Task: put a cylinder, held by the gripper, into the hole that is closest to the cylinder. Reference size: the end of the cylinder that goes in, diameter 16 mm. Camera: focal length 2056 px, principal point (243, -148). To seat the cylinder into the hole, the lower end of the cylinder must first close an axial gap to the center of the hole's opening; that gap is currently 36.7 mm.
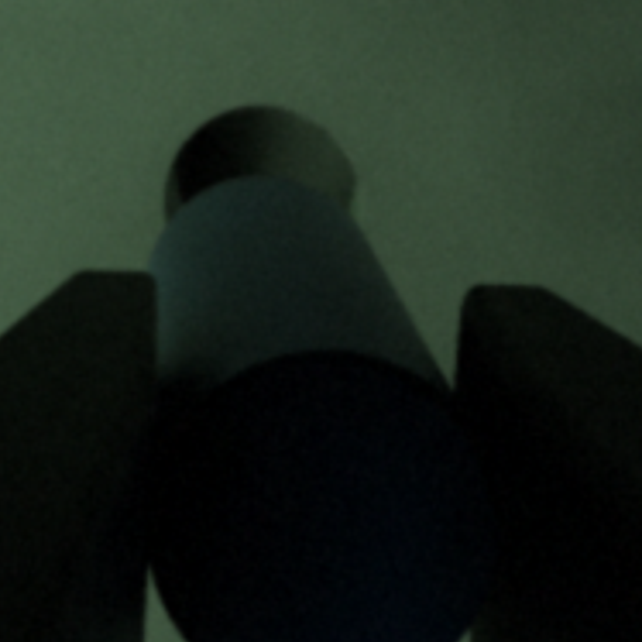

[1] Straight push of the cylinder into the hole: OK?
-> Not yet. Tilt the cylinder's rear end 5° left and 3° toward the bottom of the picture, pivoting on its leading end. Shift the cylinder 0.8 mm left and 1.9 mm toward the bottom of the picture. Then push it straight in.
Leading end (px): (261, 290)
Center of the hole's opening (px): (262, 202)
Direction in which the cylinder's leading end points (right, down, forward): [-0.05, 0.00, 1.00]
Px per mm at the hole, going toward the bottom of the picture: 11.5
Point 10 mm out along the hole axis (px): (259, 228)
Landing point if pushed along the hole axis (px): (272, 180)
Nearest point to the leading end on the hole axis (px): (250, 318)
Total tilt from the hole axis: 5°
